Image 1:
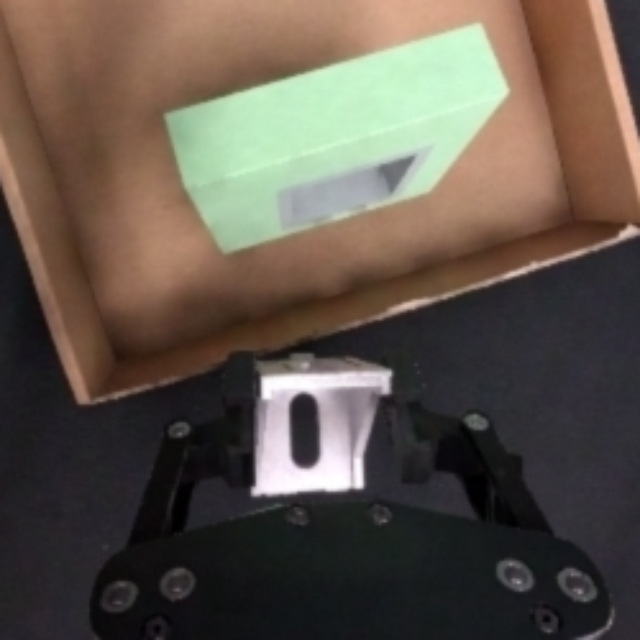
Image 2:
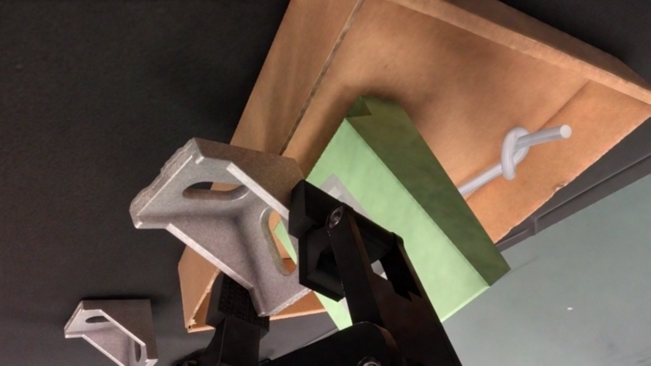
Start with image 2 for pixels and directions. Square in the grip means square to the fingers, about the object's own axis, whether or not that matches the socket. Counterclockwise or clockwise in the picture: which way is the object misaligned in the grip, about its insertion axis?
clockwise

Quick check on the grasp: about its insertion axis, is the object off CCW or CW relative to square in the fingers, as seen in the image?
CW

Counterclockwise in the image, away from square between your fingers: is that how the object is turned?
No

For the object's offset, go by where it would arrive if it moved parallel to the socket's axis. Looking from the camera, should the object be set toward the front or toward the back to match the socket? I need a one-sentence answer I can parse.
It should be set toward the back.

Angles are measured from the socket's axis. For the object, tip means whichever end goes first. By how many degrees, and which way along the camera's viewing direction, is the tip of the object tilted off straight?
12° away from the camera

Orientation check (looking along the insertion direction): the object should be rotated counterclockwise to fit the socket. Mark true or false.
True

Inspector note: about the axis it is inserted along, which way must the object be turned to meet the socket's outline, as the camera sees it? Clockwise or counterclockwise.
counterclockwise

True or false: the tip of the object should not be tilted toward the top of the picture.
False

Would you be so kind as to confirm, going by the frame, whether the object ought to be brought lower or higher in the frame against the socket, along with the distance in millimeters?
Lower, 11.1 mm
